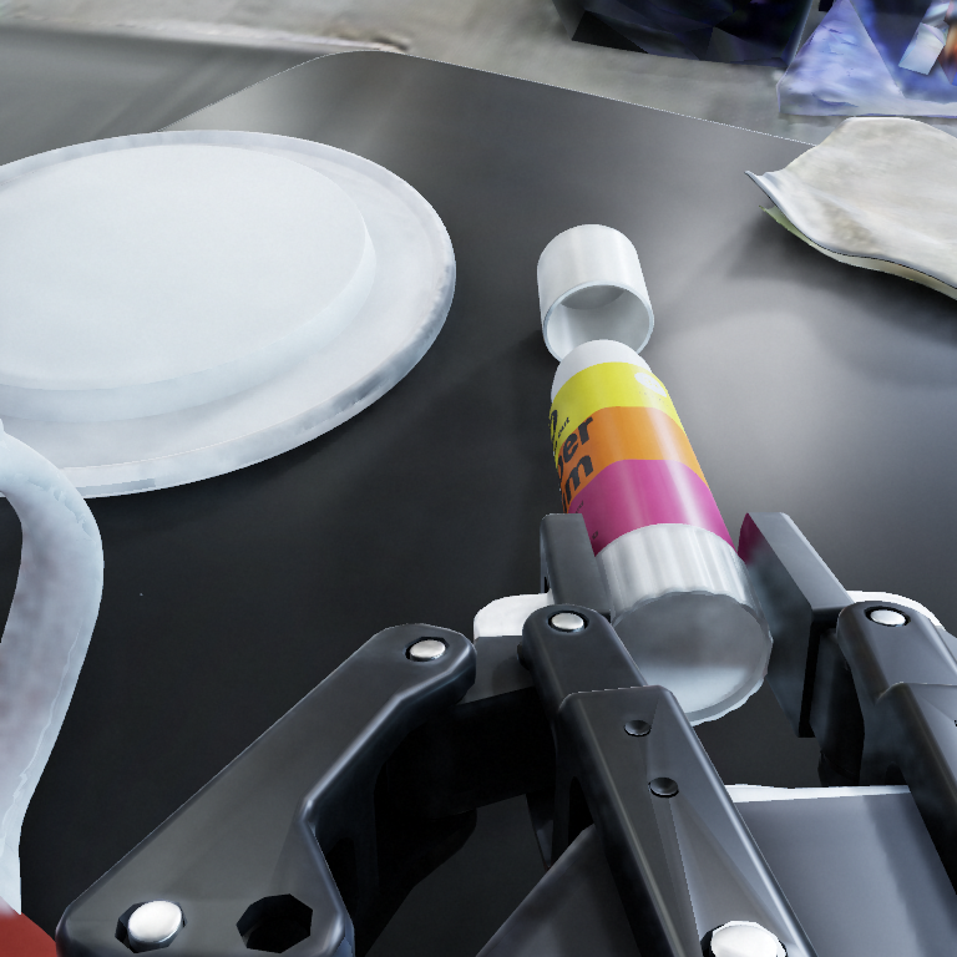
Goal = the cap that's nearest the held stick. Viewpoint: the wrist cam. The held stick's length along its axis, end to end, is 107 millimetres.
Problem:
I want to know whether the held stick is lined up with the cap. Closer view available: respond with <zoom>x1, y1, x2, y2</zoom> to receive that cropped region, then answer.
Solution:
<zoom>320, 240, 840, 760</zoom>
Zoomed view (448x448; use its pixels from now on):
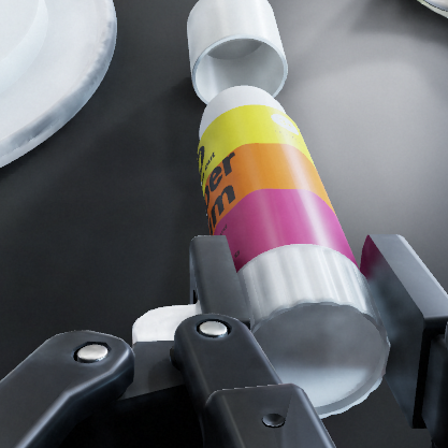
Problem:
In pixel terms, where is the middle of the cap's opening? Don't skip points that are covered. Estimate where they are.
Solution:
[239, 75]
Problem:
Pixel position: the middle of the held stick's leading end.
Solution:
[241, 122]
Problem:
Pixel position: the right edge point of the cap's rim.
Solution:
[284, 66]
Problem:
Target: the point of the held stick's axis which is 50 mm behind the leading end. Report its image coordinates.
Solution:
[266, 207]
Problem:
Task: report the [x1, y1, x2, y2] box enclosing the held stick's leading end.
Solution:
[201, 84, 280, 158]
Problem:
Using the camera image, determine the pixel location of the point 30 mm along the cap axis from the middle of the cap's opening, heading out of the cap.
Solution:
[250, 136]
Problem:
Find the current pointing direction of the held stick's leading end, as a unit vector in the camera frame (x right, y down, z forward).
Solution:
[-0.01, -0.51, 0.86]
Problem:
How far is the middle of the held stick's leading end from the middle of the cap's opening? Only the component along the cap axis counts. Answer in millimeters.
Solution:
22.8 mm
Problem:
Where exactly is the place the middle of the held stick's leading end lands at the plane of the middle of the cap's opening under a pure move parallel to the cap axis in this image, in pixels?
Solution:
[233, 76]
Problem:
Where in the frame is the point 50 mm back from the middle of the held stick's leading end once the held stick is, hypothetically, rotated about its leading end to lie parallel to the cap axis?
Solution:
[262, 246]
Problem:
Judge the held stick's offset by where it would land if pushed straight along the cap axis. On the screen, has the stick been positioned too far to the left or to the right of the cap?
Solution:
It has been positioned too far to the left.
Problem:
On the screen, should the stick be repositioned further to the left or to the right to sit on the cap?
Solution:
It should be repositioned further to the right.
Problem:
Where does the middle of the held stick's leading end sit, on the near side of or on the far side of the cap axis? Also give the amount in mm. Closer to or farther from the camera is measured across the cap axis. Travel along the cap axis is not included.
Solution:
Far side, 0.1 mm
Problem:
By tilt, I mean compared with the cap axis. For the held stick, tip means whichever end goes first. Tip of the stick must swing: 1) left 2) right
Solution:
2
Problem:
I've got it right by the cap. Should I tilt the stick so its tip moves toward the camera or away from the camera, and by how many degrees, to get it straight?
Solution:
Tip toward the camera, 14°
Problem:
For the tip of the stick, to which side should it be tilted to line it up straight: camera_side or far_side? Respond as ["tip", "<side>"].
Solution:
["tip", "camera_side"]
